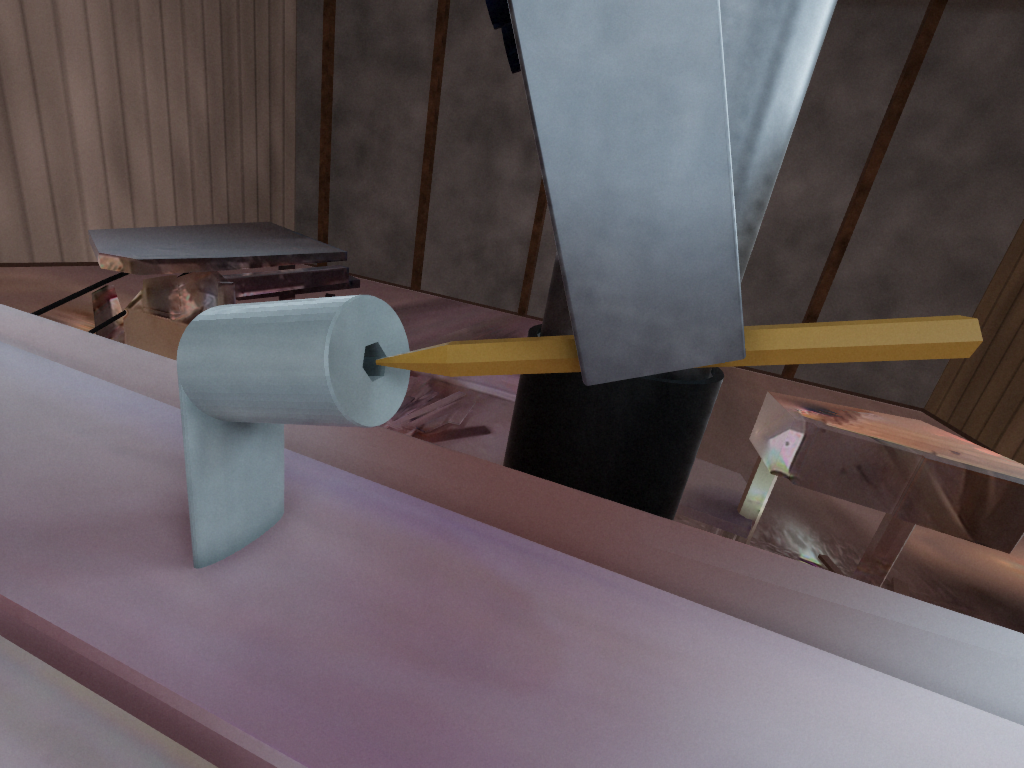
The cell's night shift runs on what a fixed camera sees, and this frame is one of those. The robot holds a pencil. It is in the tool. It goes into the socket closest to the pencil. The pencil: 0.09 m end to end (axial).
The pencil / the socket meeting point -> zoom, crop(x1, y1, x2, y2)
crop(310, 270, 540, 500)
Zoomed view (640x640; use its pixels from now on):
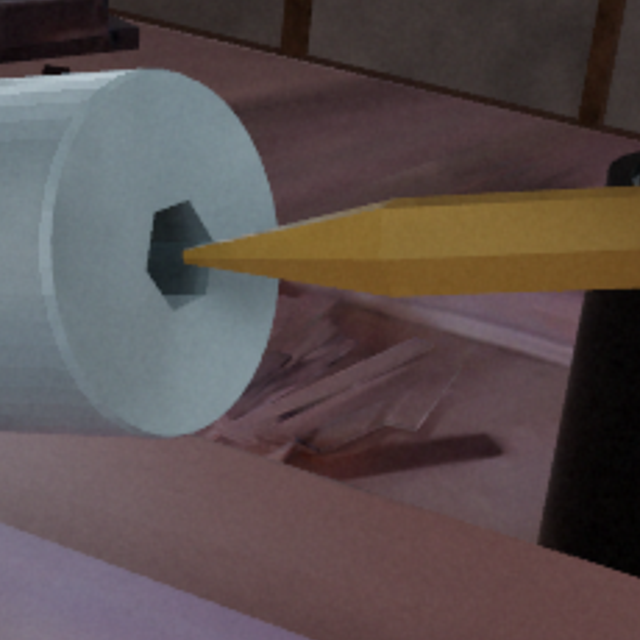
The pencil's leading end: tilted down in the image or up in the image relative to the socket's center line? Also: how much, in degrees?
Down, 2°
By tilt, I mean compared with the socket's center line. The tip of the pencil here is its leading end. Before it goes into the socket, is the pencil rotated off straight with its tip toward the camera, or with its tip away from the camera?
It's rotated with its tip toward the camera.
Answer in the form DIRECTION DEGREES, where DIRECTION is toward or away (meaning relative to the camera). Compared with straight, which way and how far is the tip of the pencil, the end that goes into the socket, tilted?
toward 9
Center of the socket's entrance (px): [181, 255]
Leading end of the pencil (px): [186, 256]
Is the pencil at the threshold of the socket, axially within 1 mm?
Yes
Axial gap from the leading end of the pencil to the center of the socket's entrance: 0 mm
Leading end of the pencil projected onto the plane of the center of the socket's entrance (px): [180, 256]
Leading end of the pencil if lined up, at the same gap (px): [186, 254]
